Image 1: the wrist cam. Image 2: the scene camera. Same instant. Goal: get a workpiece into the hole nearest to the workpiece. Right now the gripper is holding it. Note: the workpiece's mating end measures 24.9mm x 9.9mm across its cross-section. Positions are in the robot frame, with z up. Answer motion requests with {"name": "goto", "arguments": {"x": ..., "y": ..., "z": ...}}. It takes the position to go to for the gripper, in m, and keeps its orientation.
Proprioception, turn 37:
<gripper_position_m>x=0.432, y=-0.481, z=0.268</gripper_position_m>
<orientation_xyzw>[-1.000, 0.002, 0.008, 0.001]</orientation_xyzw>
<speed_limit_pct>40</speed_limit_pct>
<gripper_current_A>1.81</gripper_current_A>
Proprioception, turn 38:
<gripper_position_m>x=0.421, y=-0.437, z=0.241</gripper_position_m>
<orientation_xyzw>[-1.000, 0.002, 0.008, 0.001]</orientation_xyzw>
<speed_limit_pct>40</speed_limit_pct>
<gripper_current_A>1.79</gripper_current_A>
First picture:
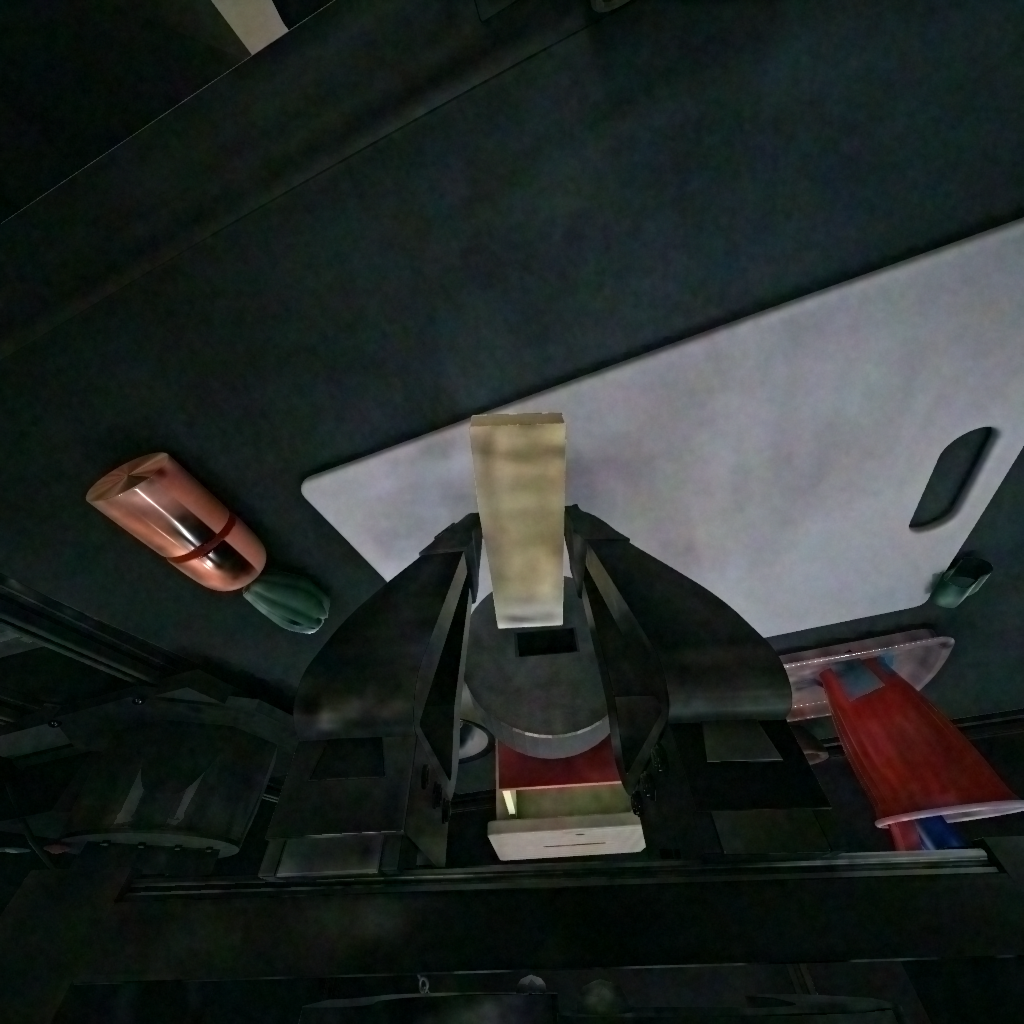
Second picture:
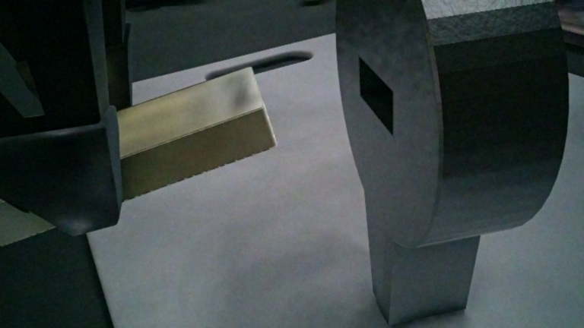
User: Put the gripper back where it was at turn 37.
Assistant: {"name": "goto", "arguments": {"x": 0.432, "y": -0.481, "z": 0.268}}
